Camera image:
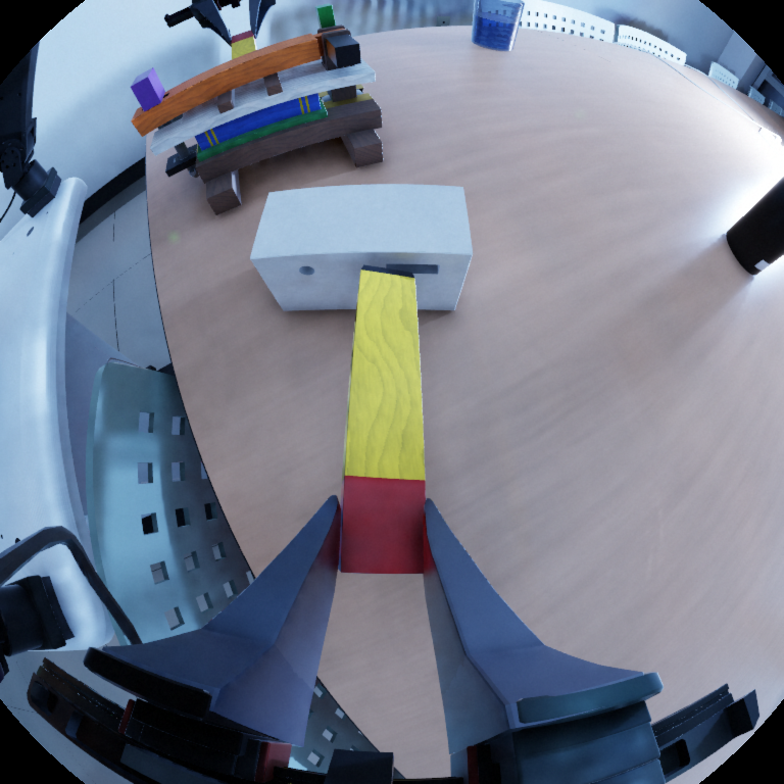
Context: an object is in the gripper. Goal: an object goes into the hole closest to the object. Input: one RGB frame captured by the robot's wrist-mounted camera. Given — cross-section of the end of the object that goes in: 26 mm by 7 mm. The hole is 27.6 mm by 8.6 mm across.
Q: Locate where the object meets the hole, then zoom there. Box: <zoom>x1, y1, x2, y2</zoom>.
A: <zoom>270, 110, 570, 410</zoom>
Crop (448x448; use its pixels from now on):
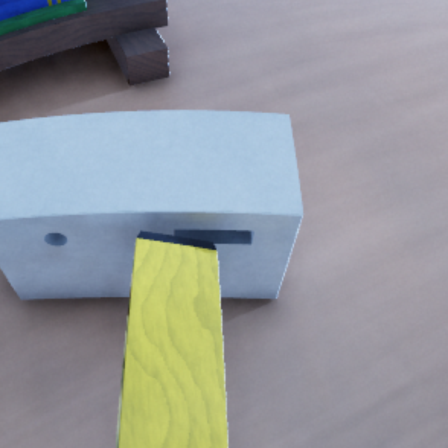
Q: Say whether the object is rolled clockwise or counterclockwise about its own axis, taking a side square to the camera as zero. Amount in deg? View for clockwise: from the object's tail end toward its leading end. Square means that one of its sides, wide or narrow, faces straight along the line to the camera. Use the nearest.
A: clockwise, 9.9°
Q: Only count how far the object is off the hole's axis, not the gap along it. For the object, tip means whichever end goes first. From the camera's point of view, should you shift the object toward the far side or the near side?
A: The far side
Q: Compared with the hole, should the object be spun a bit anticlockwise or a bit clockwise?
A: anticlockwise
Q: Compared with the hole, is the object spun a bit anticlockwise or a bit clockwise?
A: clockwise
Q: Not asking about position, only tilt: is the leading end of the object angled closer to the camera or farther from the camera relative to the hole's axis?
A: farther
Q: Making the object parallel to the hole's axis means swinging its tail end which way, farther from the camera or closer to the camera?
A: farther
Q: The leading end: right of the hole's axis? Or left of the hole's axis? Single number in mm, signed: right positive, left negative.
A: -12.2
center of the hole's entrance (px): (213, 236)
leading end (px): (176, 236)
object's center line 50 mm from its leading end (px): (172, 366)
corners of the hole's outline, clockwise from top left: (173, 229), (254, 230), (251, 244), (173, 243)
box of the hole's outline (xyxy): [173, 229, 254, 244]
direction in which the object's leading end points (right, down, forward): [0.02, -0.89, 0.45]
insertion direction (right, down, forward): [0.02, -0.97, 0.25]
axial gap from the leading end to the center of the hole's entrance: 7.6 mm
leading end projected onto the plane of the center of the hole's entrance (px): (177, 218)
